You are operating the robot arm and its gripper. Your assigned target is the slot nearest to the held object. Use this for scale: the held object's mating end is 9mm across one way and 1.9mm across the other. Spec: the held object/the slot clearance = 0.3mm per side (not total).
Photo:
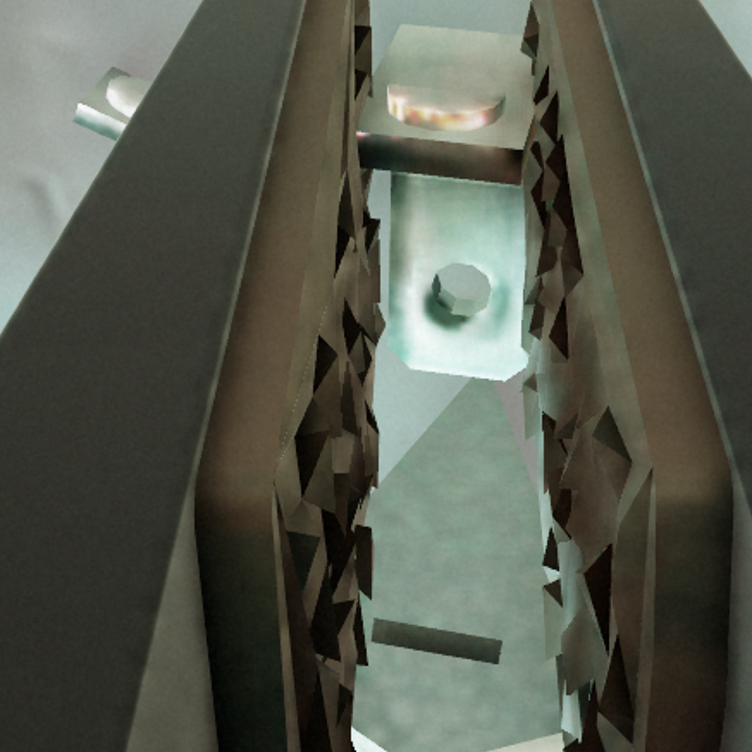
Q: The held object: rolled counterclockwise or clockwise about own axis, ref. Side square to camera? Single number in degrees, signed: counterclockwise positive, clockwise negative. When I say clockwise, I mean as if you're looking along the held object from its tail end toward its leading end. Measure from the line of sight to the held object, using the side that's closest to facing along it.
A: -8

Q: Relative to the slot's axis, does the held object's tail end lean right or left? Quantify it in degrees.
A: left, 5°

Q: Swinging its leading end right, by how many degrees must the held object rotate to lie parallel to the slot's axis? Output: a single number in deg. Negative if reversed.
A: -5

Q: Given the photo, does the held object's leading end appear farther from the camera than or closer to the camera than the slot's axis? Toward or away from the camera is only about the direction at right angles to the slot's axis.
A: closer

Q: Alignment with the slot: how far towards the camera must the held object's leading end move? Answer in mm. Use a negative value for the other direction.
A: -3

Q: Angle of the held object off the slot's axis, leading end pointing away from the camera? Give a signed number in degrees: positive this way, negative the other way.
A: 1

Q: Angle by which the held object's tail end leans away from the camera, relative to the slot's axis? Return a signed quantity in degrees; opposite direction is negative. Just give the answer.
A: -1

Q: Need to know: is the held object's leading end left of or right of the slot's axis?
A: left

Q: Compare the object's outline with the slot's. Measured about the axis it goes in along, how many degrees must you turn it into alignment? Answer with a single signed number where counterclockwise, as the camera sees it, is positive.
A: +3 degrees

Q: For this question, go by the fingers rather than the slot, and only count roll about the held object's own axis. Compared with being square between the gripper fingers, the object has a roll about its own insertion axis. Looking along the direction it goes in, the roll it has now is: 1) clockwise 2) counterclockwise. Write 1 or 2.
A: 1

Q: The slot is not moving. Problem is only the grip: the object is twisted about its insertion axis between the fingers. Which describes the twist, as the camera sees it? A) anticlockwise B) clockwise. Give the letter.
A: B
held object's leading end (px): [460, 366]
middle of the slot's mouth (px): [436, 641]
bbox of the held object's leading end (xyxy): [387, 349, 532, 383]
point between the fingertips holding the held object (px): [449, 168]
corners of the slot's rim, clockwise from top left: [374, 617], [502, 640], [499, 664], [368, 641]
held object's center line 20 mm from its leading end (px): [474, 71]
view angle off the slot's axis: 47°
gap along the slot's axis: 26 mm
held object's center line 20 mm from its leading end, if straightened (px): [504, 71]
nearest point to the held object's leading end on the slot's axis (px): [483, 342]
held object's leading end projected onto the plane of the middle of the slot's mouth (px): [414, 670]
